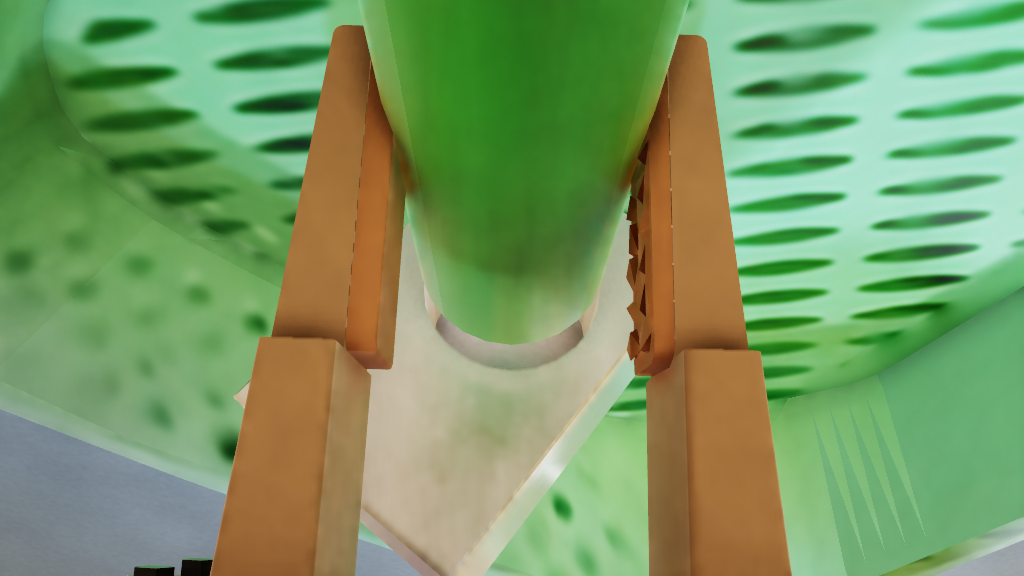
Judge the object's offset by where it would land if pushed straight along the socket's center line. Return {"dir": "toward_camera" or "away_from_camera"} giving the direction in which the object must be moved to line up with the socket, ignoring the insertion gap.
{"dir": "away_from_camera"}
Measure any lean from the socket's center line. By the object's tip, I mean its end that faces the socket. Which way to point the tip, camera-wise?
Toward the camera.
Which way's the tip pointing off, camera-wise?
Away from the camera.
